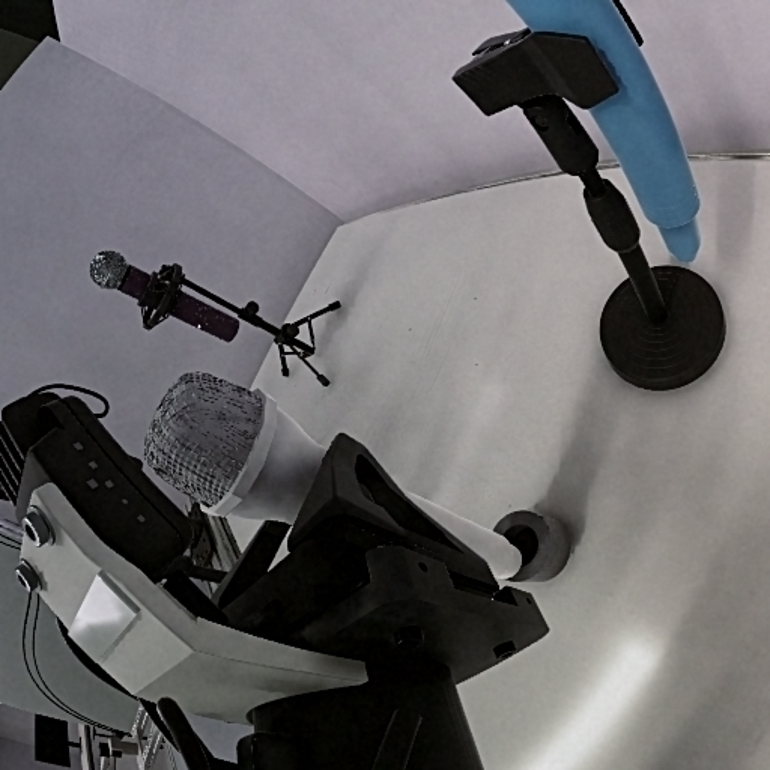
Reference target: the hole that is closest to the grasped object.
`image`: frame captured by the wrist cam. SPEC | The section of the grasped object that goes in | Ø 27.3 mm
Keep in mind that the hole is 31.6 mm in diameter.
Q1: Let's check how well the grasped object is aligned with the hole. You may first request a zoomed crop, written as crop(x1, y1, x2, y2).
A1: crop(420, 490, 580, 650)
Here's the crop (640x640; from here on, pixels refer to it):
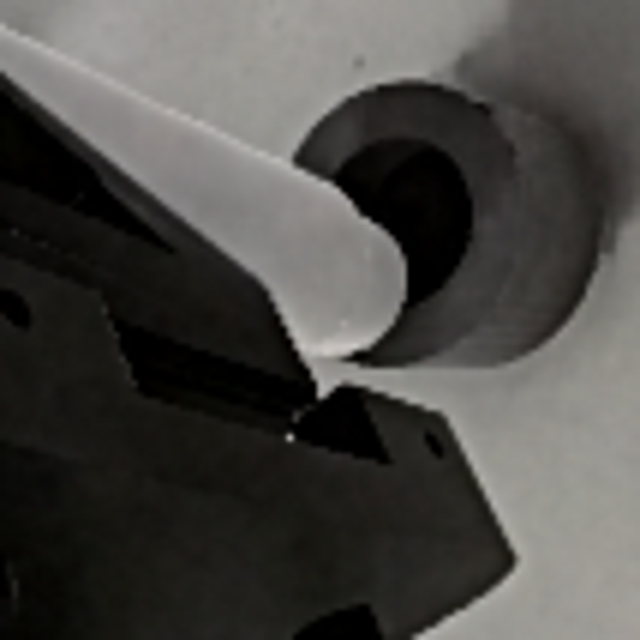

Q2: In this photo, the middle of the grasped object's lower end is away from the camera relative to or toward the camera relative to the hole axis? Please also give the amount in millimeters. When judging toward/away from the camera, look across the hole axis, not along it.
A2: Away, 4.0 mm

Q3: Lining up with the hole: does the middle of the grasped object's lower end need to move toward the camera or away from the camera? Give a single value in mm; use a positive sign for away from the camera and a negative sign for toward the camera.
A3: -4.0

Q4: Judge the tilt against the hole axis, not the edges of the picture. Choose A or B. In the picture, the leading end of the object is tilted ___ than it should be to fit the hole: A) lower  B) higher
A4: A

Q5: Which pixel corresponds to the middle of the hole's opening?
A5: (392, 223)

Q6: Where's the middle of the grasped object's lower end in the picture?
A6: (348, 287)

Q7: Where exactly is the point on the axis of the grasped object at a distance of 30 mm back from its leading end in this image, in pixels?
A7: (262, 259)

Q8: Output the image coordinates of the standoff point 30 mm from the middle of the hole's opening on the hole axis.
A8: (308, 206)

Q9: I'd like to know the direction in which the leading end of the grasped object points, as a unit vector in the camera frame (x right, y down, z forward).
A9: [0.69, 0.48, 0.54]

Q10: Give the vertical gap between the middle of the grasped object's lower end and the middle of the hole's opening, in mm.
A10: 4.3 mm

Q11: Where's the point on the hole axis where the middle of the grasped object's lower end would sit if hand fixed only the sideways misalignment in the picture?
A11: (381, 220)

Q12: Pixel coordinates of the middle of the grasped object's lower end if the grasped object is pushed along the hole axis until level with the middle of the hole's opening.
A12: (360, 289)
